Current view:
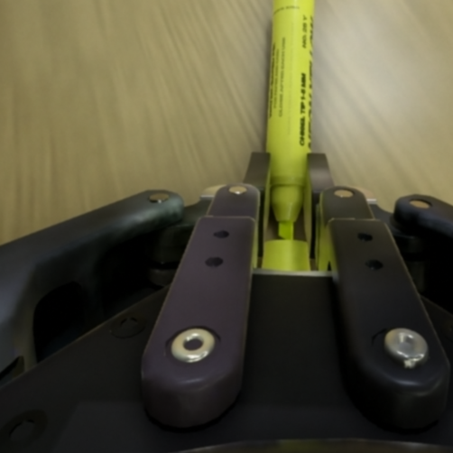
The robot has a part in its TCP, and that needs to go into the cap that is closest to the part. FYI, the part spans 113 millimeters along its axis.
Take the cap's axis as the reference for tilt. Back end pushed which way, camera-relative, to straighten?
Away from the camera.

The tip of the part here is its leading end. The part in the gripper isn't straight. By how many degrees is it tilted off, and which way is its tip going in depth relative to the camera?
7°, tip away from the camera

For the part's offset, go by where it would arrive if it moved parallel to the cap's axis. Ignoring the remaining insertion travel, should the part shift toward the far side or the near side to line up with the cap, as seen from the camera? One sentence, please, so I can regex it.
It should shift toward the near side.

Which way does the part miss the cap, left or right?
right

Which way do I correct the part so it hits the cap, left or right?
left

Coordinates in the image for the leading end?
[288, 243]

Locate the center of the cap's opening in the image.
[286, 243]

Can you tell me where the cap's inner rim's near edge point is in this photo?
[286, 240]

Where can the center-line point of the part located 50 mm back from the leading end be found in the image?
[292, 109]

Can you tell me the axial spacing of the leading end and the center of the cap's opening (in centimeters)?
0.08 cm

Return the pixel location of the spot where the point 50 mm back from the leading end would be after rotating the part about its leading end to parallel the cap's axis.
[289, 115]

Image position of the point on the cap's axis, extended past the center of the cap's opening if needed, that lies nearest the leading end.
[286, 240]

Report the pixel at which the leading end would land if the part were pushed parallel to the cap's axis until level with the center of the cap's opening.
[288, 245]
